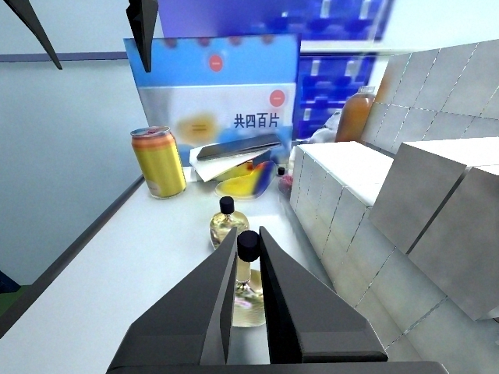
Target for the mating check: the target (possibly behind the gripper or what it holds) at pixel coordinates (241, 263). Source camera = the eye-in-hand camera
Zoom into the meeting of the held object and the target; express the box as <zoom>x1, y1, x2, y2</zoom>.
<zoom>210, 210, 310, 310</zoom>
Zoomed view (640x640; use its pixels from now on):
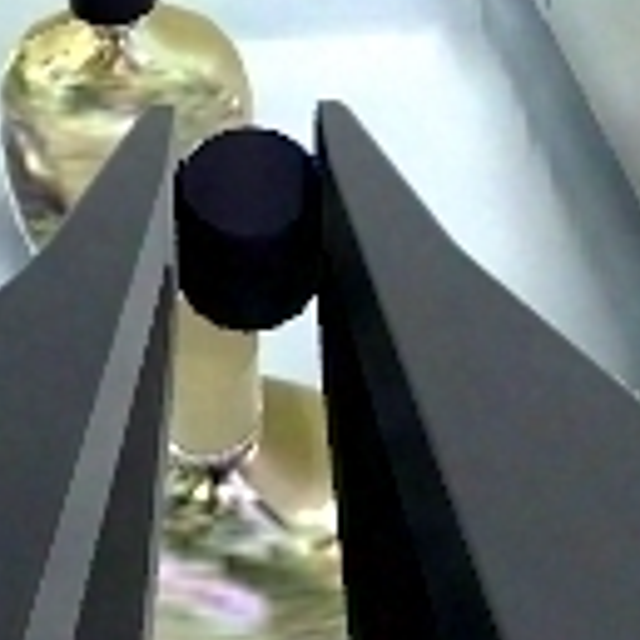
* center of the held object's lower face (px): [249, 269]
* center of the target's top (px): [204, 340]
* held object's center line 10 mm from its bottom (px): [248, 204]
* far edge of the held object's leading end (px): [244, 209]
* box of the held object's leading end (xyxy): [176, 209, 322, 336]
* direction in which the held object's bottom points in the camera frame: [0.00, 0.84, 0.55]
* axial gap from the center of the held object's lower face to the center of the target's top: 8.8 mm
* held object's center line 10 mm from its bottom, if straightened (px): [246, 203]
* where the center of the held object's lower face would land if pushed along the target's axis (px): [251, 322]
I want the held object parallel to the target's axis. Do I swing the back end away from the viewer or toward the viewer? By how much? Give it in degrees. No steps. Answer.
away, 1°
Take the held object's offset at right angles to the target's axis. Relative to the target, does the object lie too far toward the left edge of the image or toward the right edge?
It lies too far toward the right edge.
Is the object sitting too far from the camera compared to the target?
Yes
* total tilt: 2°
